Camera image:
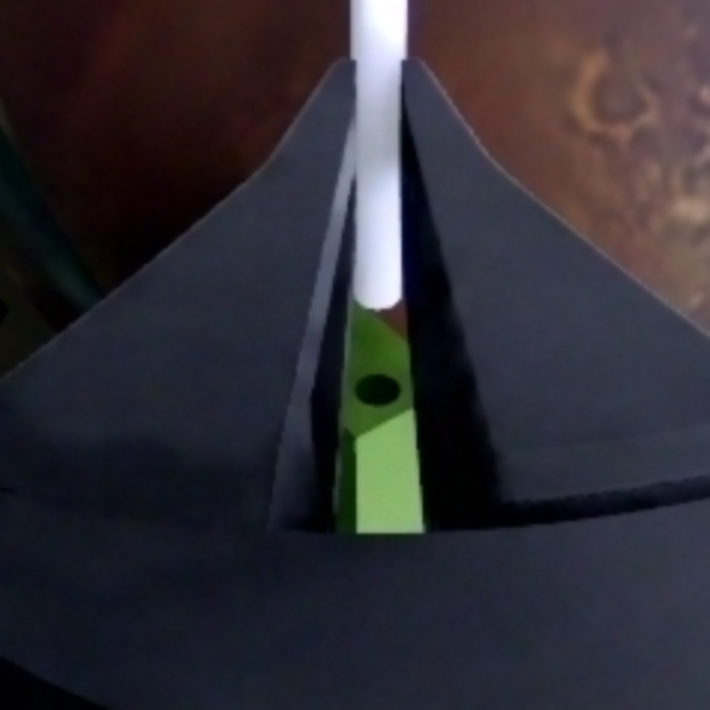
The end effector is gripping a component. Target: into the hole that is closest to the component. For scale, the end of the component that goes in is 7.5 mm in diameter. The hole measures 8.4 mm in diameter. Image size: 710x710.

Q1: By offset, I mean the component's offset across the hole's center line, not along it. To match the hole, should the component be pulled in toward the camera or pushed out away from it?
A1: Pushed out
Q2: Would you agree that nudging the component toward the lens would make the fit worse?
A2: Yes
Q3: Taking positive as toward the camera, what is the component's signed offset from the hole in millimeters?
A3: +1.6 mm
